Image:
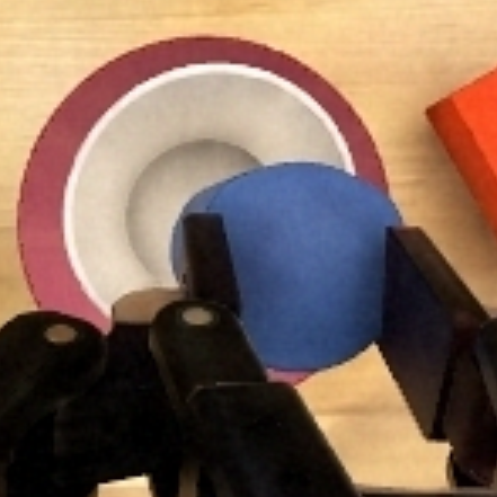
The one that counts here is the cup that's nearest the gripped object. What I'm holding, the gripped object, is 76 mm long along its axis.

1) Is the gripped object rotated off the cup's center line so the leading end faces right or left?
left

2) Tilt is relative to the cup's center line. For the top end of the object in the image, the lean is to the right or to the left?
right

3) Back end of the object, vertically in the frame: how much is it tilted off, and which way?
2°, down

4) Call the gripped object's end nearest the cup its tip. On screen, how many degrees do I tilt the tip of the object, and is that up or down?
2°, down

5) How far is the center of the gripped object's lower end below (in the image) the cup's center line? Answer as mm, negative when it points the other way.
11.3

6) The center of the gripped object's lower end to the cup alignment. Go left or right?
left
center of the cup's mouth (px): (209, 208)
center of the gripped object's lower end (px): (245, 250)
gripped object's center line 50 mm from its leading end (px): (282, 259)
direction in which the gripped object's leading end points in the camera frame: [-0.04, -0.03, 1.00]

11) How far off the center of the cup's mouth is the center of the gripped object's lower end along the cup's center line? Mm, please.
Unclear from nearly end-on: probably 0 to 15 mm. A look from the side would settle it.
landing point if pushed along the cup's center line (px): (244, 250)
